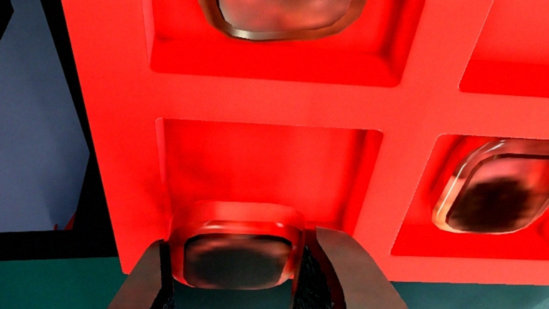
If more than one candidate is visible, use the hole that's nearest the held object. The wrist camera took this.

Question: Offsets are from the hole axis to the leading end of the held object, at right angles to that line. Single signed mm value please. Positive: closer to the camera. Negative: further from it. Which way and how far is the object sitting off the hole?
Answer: -6.1
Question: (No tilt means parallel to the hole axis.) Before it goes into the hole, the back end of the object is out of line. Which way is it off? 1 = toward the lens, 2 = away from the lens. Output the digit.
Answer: 2
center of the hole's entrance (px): (264, 197)
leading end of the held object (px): (235, 231)
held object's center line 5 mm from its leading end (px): (235, 249)
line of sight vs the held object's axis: 64.2°
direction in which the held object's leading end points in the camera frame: [-0.03, -0.83, 0.55]
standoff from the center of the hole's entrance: 6.1 mm
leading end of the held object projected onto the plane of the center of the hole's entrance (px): (235, 212)
